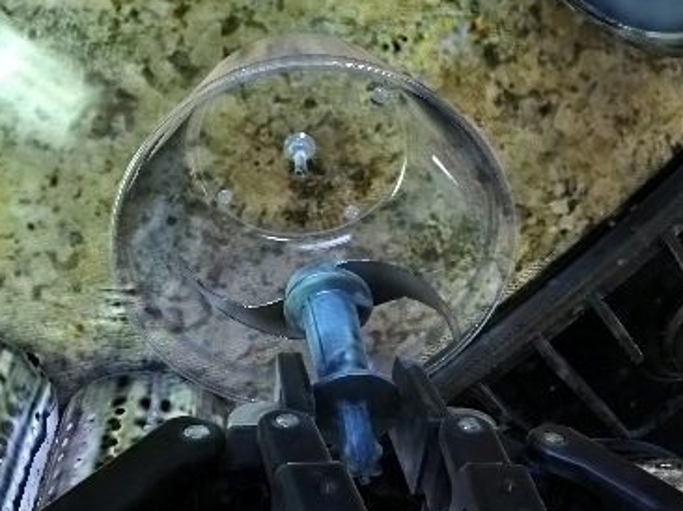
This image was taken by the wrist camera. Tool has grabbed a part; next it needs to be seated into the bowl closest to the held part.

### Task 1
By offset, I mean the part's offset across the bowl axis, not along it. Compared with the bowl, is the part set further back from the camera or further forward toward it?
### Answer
Further back
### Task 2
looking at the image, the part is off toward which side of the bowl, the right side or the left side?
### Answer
the right side
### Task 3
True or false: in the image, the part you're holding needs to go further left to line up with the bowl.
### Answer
True
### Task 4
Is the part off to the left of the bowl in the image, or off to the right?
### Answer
It's off to the right.
